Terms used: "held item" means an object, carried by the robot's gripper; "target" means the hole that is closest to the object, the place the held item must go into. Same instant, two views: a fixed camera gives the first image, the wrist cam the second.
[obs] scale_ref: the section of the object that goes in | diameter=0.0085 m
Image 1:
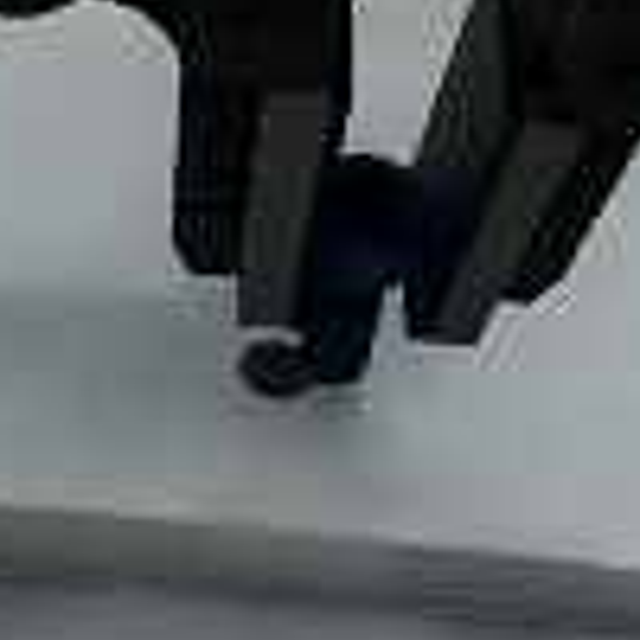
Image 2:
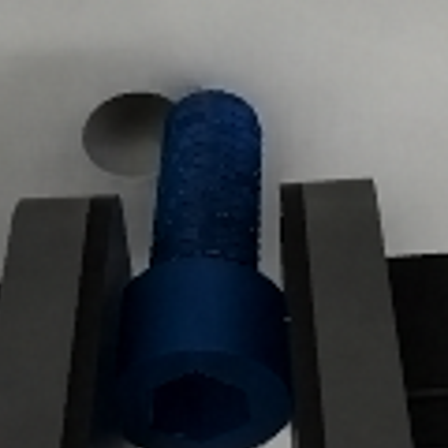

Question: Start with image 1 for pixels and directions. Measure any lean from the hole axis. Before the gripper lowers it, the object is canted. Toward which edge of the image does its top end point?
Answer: Left
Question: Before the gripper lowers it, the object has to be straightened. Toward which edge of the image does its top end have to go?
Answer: Right
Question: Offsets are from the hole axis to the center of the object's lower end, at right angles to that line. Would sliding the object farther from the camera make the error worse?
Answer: Yes
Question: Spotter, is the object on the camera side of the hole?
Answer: No
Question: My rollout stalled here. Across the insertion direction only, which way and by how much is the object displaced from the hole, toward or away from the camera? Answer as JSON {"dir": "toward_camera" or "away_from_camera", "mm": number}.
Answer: {"dir": "away_from_camera", "mm": 3.0}
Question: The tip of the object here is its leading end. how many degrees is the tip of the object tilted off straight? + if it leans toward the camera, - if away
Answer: -9°
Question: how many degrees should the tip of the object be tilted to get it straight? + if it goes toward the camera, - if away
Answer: +9°
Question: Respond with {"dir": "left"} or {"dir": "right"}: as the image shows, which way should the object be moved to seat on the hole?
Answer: {"dir": "left"}
